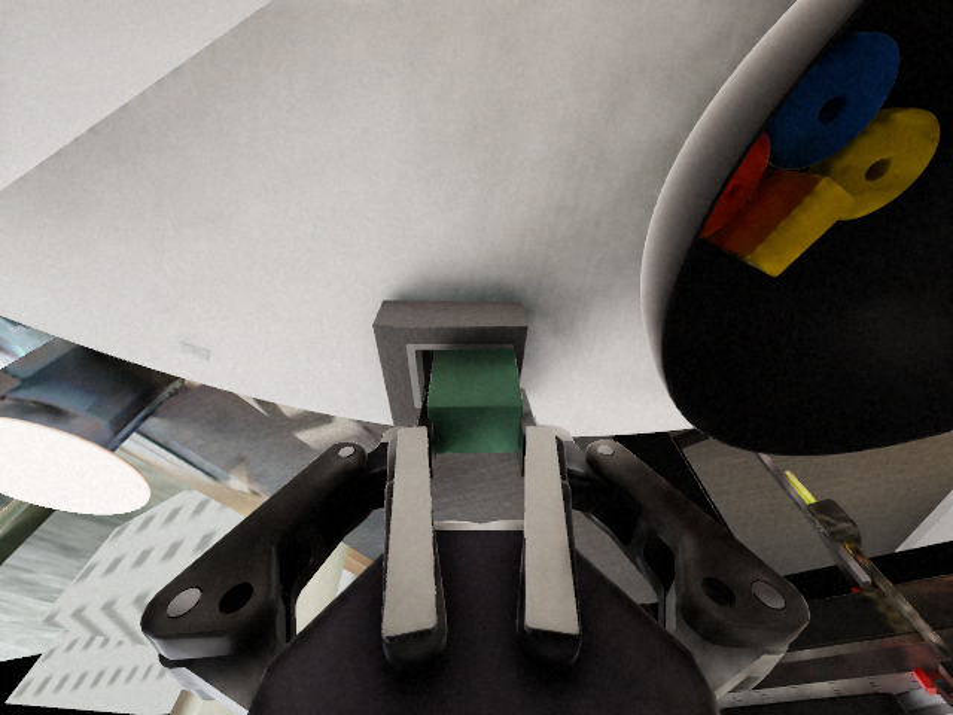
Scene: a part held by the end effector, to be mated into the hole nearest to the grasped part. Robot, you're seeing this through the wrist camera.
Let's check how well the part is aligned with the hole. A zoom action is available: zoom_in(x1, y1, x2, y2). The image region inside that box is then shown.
zoom_in(400, 290, 630, 520)
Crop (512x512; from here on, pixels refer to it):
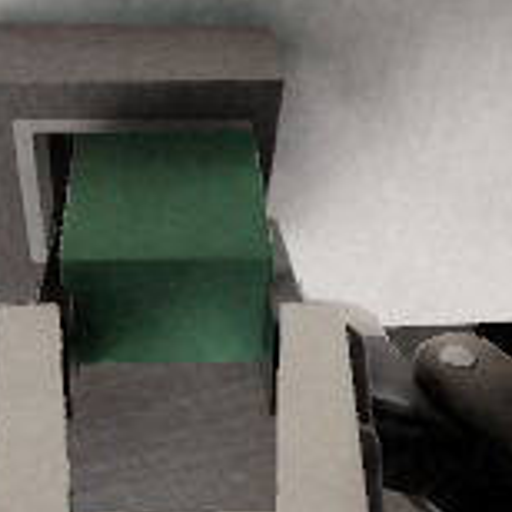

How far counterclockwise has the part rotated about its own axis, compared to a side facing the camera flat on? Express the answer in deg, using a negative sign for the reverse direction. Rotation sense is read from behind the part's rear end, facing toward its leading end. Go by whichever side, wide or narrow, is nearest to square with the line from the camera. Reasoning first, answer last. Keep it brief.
Across its leading end, its midline runs from [80, 185] to [248, 182]
Square to the camera, that would run from [81, 185] to [248, 182]
So it's rolled about 0°
So: 0

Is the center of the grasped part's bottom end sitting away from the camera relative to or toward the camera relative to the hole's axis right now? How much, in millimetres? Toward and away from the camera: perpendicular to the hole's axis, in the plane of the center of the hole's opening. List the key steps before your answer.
Leading end at [164, 183], hole at [134, 197]
Gap along the axis ≈ 0.9 mm
Pushed straight in, it lands at [164, 181]
Its miss has a component of 15.9 px toward the camera
Scale that way ≈ 3.35 px/mm
Offset = 15.9 / 3.35 = 4.7 mm
So: Toward, 4.7 mm

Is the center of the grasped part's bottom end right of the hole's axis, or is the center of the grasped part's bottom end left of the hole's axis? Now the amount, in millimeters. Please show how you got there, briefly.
Leading end at [164, 183], hole at [134, 197]
Gap along the axis ≈ 0.9 mm
Pushed straight in, it lands at [164, 181]
Its miss has a component of 30.6 px right
Scale that way ≈ 4.47 px/mm
Offset = 30.6 / 4.47 = 6.8 mm
So: Right, 6.8 mm

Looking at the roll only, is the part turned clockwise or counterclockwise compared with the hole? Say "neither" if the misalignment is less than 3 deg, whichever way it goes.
neither

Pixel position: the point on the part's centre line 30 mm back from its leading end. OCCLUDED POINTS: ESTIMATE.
[167, 290]

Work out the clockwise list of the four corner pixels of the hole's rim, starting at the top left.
[31, 131], [234, 133], [222, 253], [46, 253]

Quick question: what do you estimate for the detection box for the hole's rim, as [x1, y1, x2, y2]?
[31, 131, 234, 253]

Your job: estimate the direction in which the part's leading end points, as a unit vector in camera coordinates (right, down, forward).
[-0.02, -0.64, 0.77]

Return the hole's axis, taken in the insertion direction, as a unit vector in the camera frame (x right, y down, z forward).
[-0.02, -0.62, 0.78]
